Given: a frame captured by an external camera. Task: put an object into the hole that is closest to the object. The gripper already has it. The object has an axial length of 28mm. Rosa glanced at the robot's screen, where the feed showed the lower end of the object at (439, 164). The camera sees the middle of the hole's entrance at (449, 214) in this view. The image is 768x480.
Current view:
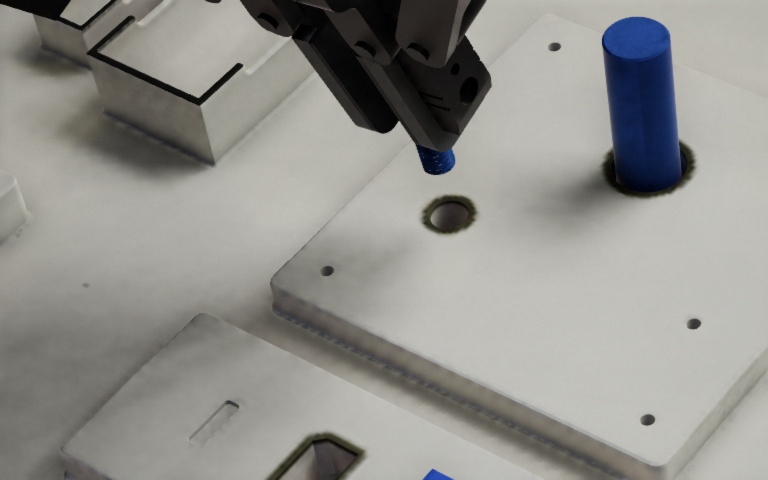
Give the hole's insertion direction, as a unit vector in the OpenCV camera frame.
[0.13, 0.71, 0.69]
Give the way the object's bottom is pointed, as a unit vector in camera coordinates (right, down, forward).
[0.23, 0.69, 0.68]
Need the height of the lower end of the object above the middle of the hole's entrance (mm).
18
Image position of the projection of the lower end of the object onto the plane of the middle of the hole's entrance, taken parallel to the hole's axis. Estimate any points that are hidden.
(448, 219)
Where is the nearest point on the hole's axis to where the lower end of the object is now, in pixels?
(439, 159)
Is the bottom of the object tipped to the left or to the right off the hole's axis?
right
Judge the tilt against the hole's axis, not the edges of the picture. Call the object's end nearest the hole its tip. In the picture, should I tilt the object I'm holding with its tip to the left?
Yes
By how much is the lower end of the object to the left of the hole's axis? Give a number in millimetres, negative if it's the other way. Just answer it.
0
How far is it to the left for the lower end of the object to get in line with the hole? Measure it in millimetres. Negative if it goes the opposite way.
0
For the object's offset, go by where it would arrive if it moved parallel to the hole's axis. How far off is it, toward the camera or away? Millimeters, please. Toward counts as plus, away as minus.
+2 mm
